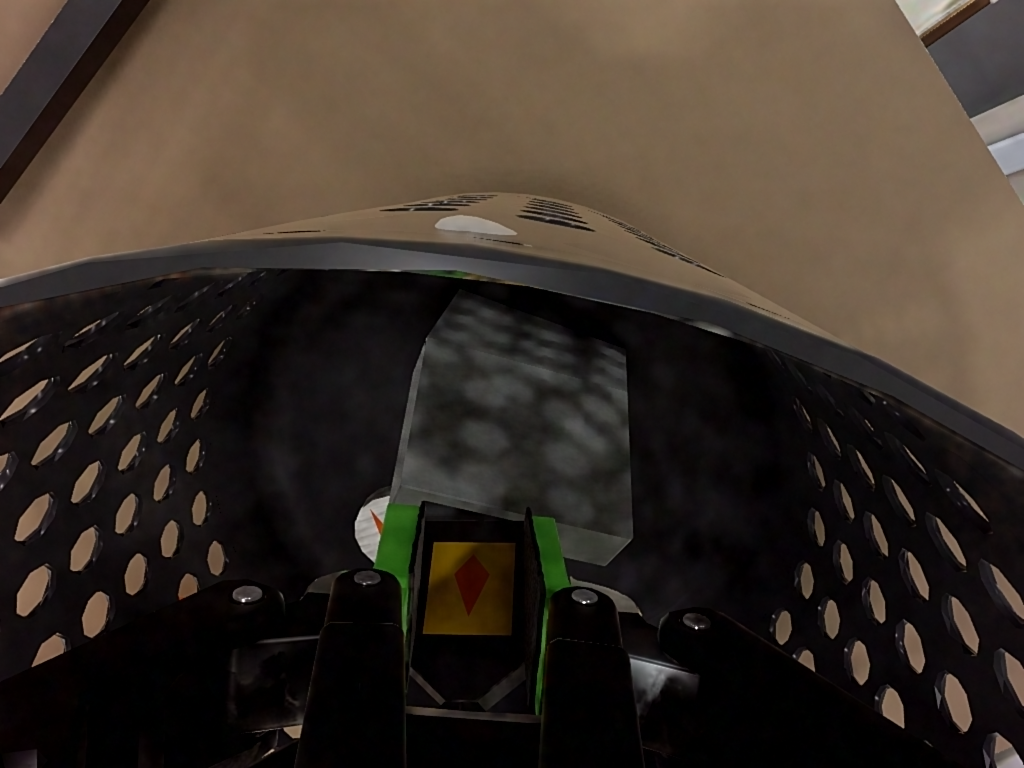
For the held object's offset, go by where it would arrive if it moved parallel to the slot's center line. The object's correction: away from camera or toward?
Away from the camera.

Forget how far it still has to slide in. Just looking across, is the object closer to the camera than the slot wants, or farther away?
closer

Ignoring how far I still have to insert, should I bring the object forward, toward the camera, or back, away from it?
I should bring it back.

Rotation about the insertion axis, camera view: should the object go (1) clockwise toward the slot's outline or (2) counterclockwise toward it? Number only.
1

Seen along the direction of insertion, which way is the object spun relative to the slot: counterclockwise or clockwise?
It's spun counterclockwise.

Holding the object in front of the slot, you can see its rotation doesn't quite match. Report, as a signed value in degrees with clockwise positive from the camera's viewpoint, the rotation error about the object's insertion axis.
-22.4 degrees

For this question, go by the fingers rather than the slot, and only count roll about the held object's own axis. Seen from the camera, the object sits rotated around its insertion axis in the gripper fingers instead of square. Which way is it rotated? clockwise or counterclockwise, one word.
counterclockwise

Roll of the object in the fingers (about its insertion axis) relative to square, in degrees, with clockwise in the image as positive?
-9.0°
